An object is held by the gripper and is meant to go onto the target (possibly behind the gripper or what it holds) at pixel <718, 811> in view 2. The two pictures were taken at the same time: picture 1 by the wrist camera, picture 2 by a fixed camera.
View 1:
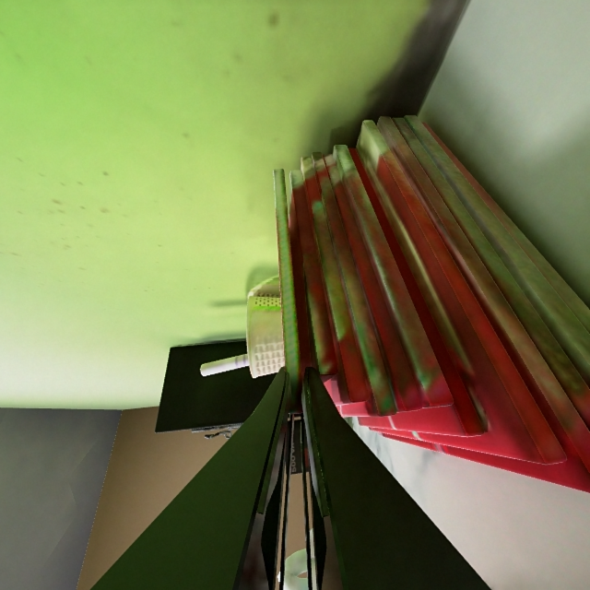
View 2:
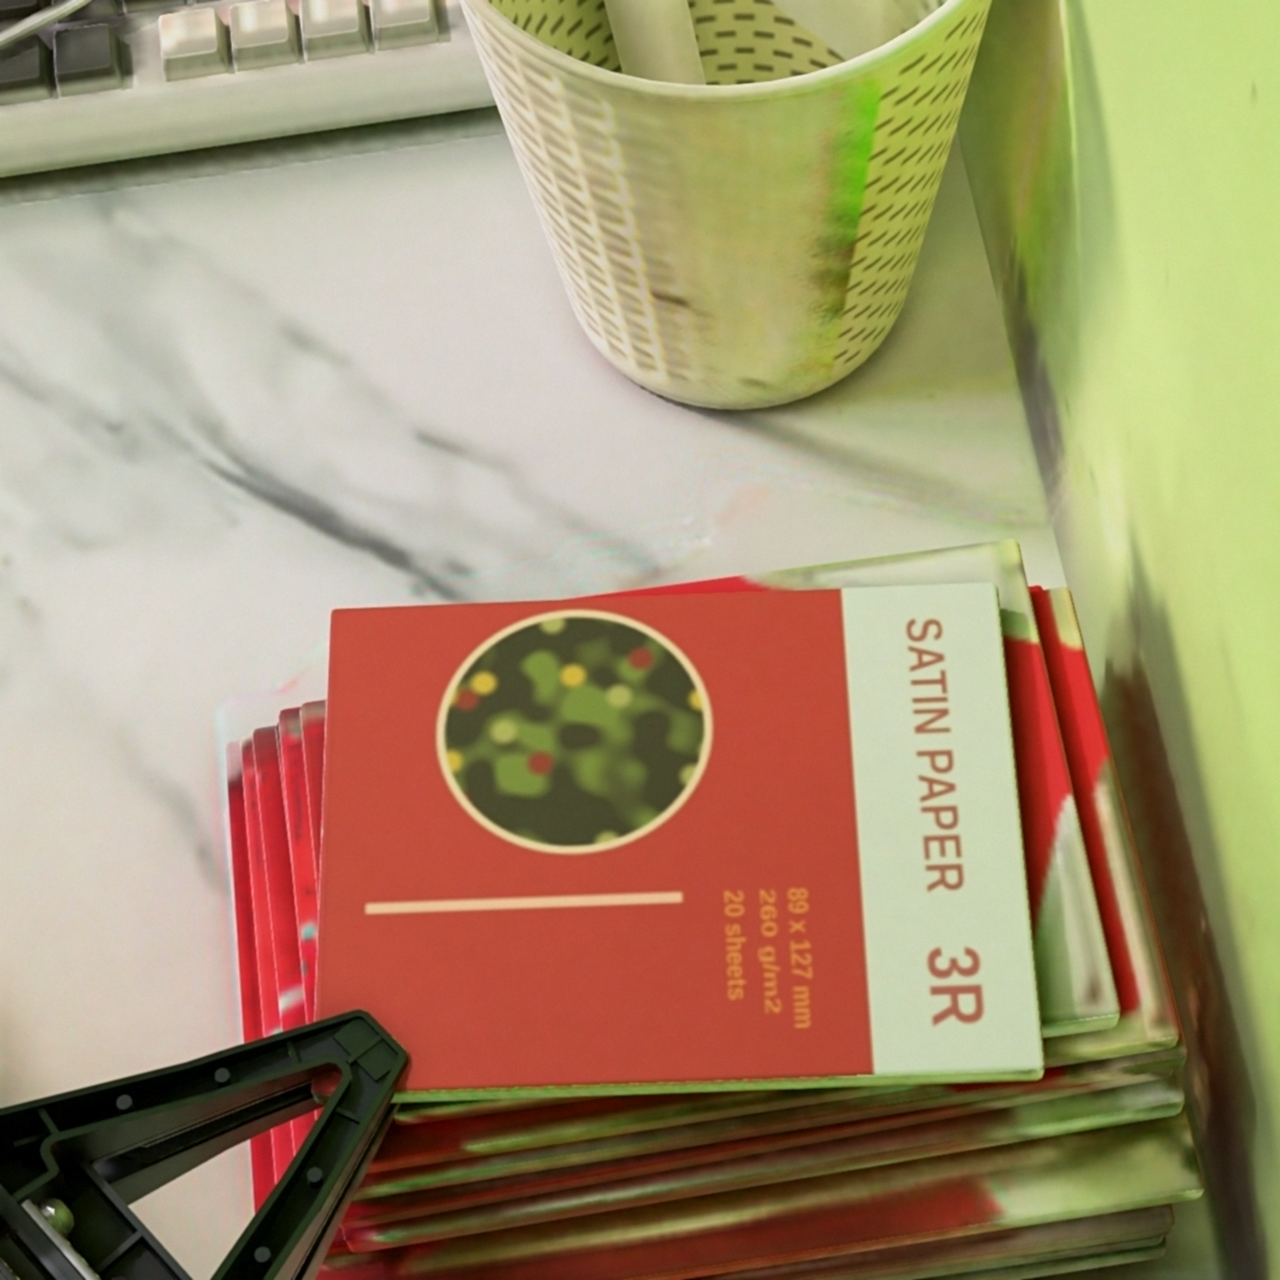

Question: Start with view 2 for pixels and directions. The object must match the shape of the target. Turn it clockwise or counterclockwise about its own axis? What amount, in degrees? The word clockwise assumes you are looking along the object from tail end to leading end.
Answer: Counterclockwise, 6 deg
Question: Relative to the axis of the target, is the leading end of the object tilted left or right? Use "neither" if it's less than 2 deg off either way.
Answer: neither
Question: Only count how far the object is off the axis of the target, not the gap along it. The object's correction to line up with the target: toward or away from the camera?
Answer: Away
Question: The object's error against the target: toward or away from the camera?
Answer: Toward
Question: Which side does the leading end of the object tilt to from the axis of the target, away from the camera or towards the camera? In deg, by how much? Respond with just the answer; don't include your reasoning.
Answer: Towards, 1 deg
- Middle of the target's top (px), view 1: (296, 290)
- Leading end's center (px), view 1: (290, 298)
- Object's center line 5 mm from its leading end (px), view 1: (284, 298)
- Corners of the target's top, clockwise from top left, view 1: (289, 168), (319, 376), (301, 393), (288, 259)
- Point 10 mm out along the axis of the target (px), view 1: (283, 291)
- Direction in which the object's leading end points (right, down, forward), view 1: [1.00, -0.06, 0.06]
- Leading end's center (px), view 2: (670, 840)
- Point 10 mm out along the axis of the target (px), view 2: (717, 791)
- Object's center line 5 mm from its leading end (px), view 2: (669, 830)
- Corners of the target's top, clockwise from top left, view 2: (348, 624), (1018, 533), (1124, 1015), (388, 1116)
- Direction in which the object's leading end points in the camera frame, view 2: [0.04, 0.47, 0.88]
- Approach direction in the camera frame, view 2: [0.05, 0.45, 0.89]
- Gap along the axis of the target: 5 mm
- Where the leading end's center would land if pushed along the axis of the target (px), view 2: (671, 850)
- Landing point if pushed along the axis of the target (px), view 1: (297, 297)
